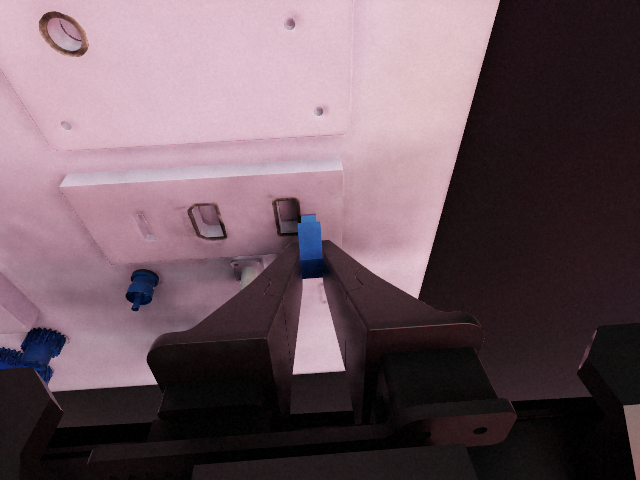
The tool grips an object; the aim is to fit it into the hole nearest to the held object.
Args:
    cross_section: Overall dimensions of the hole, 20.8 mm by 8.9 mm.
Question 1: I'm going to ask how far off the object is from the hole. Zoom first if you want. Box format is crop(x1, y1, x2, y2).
crop(230, 170, 370, 310)
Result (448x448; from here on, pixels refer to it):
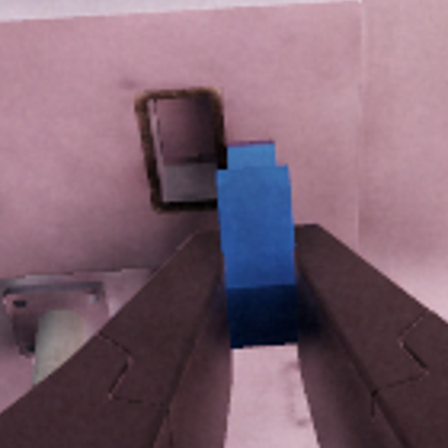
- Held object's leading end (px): [254, 196]
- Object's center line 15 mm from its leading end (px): [259, 260]
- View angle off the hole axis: 42.9 degrees
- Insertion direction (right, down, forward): [-0.06, -0.72, 0.69]
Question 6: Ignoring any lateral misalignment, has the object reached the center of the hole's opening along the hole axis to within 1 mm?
No
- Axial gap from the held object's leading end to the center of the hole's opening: 7.6 mm
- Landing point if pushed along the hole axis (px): [252, 159]
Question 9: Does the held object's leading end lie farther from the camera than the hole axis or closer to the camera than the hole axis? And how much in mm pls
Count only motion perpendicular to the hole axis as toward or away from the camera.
1.5 mm farther
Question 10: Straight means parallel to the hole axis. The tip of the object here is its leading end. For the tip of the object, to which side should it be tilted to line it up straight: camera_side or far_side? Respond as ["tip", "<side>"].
["tip", "camera_side"]
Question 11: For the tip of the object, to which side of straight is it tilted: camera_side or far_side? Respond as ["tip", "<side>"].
["tip", "far_side"]
